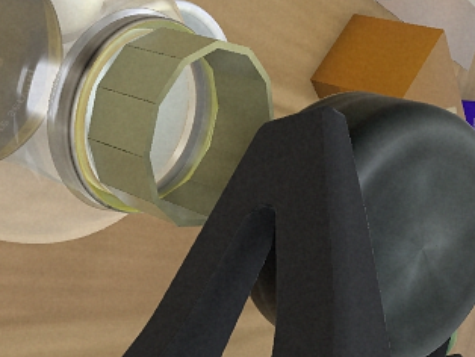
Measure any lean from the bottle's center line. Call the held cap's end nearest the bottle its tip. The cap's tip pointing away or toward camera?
away

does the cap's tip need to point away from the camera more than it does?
no

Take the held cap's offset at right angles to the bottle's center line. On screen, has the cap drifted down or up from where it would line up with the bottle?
Down

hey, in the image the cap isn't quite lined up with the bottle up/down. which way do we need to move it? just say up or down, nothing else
up

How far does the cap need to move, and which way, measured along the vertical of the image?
6.6 mm toward the top

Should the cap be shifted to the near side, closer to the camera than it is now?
No

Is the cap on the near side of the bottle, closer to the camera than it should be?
Yes

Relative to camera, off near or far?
Near
